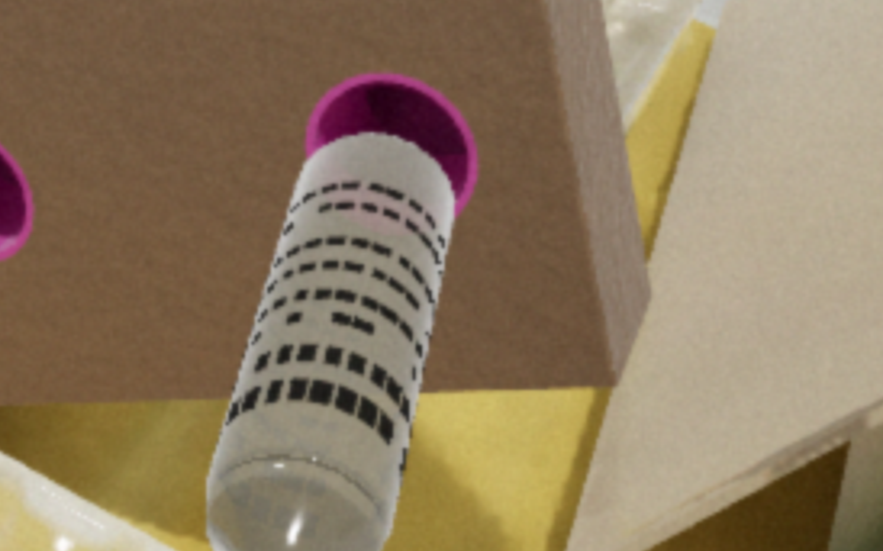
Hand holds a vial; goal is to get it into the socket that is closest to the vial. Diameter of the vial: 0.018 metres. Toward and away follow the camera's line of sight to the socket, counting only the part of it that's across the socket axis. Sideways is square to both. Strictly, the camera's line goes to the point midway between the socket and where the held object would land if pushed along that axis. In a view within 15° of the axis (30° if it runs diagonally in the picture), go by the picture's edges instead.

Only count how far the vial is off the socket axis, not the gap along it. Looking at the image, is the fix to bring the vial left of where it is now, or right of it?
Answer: The fix is to bring it left.

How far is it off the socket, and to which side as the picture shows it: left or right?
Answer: 1 mm to the right

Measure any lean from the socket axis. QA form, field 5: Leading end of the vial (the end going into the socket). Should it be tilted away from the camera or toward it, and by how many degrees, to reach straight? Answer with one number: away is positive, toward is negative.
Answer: 3°

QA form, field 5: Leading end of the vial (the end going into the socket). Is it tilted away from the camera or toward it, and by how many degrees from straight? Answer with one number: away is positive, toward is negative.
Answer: -3°

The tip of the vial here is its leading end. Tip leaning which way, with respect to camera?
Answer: Toward the camera.

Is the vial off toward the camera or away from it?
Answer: toward

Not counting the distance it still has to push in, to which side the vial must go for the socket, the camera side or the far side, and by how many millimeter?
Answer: To the far side, 3 mm.

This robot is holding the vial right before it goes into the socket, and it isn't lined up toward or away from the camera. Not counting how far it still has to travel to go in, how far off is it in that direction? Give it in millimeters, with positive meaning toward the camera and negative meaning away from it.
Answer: +3 mm

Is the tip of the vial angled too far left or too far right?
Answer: Too far left

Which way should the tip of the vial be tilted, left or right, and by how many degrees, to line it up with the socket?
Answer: Right, 12 degrees

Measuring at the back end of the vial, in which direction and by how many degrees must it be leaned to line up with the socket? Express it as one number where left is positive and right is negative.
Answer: +12°
